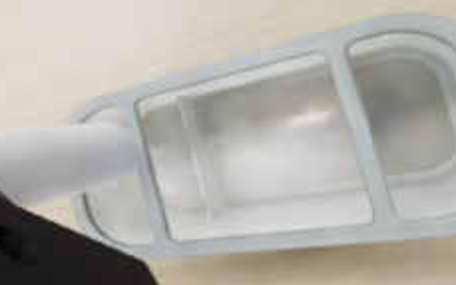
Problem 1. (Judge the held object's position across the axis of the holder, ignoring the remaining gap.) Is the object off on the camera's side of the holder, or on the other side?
the camera's side

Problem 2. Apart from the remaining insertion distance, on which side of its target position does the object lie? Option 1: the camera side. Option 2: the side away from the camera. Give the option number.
1

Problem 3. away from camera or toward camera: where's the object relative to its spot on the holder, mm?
toward camera, 16.9 mm

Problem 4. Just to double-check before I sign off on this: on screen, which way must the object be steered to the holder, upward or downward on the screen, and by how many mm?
Downward, 11.2 mm

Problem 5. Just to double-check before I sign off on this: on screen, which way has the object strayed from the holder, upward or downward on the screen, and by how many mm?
Upward, 11.2 mm

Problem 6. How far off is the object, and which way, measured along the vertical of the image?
11.2 mm toward the top
